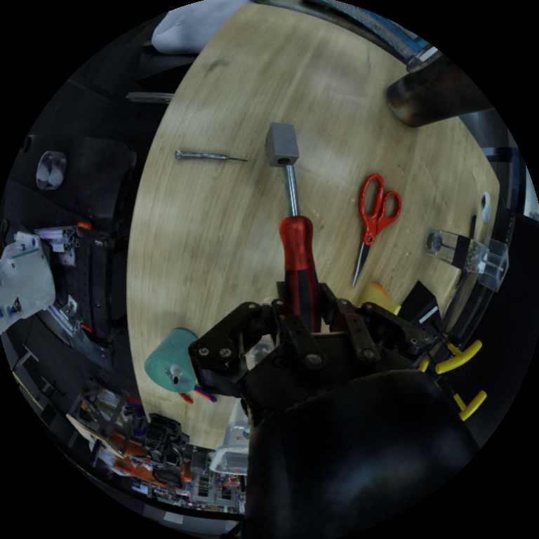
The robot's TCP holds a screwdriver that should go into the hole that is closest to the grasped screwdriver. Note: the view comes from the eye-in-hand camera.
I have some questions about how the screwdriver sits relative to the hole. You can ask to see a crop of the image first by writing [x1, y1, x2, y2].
[230, 130, 330, 230]
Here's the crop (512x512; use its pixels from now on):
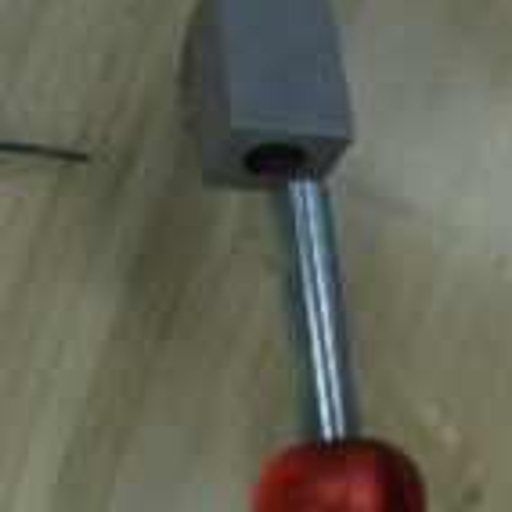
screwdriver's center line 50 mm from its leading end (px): [331, 457]
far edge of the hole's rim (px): [277, 176]
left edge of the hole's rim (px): [241, 163]
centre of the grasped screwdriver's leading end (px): [297, 192]
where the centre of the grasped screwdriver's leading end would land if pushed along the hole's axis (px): [295, 176]

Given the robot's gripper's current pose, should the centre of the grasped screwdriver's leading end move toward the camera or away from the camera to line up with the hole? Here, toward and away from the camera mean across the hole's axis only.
toward

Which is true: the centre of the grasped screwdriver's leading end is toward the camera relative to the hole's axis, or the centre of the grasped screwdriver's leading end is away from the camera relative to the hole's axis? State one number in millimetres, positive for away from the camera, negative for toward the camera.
6.7
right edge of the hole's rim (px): [308, 156]
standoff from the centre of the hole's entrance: 3.4 mm
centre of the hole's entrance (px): [274, 160]
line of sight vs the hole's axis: 59°
